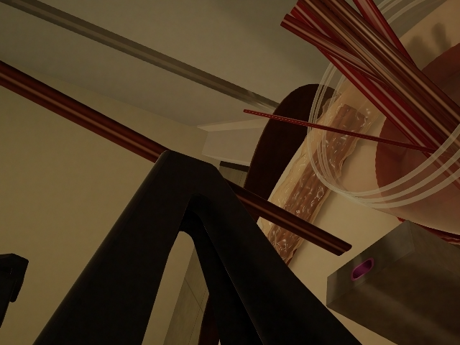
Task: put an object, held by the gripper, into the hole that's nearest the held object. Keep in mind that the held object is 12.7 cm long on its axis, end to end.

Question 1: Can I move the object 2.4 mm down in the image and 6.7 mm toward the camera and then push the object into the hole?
Not yet. Tilt the object's back end 11.0° away from the camera, pivoting on its leading end. Then make that move, and push it straight in.
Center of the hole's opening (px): [362, 269]
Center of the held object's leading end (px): [344, 250]
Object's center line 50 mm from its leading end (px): [199, 175]
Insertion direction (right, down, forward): [0.87, 0.48, 0.08]
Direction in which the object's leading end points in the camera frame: [0.85, 0.45, 0.27]
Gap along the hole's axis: 3.7 mm
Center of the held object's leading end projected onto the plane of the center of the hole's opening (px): [354, 256]
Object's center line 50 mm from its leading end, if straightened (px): [198, 169]
